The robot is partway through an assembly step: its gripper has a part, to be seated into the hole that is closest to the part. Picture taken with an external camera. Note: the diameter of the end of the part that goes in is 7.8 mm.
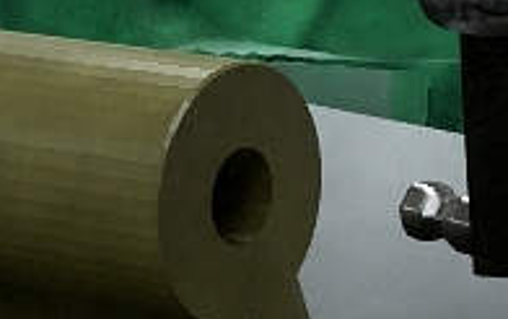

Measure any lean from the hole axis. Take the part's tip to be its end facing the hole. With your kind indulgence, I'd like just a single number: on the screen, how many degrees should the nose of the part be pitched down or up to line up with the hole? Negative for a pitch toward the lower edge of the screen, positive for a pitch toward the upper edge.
-6°
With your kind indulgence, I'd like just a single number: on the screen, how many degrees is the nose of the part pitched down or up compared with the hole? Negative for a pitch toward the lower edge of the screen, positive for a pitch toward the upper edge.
+6°
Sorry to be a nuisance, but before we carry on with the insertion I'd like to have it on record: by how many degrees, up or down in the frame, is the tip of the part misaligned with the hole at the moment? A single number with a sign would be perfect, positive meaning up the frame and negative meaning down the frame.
+6°
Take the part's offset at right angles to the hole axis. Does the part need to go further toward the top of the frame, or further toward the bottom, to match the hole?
Further toward the bottom
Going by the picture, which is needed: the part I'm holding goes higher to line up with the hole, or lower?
lower
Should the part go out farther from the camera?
Yes
